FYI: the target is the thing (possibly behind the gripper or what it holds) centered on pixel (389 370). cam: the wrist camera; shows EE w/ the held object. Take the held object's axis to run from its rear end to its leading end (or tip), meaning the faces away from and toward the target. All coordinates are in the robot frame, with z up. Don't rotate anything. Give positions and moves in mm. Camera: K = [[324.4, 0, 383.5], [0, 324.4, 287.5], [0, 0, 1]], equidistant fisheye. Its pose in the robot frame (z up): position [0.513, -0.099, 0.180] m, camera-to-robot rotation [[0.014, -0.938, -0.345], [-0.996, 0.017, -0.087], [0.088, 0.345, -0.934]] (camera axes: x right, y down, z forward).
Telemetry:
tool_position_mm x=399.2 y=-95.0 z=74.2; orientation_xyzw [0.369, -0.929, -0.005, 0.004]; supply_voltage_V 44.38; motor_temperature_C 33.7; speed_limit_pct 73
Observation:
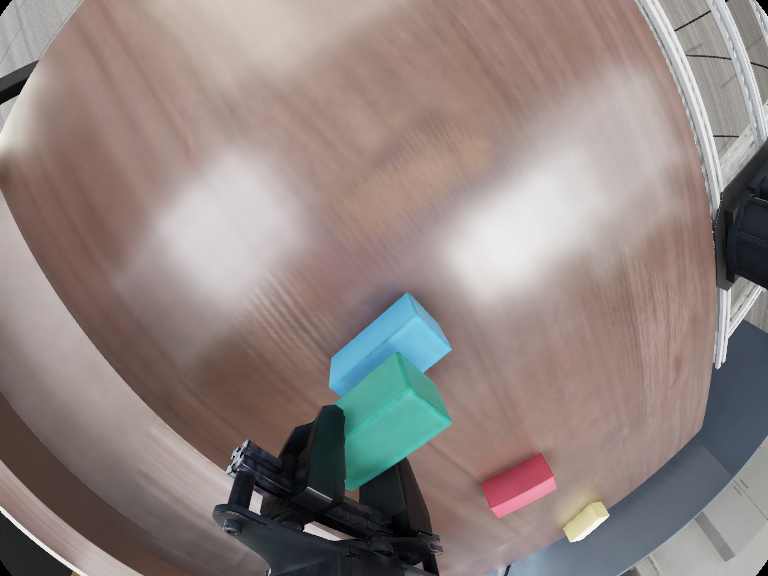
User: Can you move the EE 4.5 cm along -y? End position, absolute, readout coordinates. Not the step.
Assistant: x=399.2 y=-140.0 z=74.2
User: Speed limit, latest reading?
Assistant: 73%
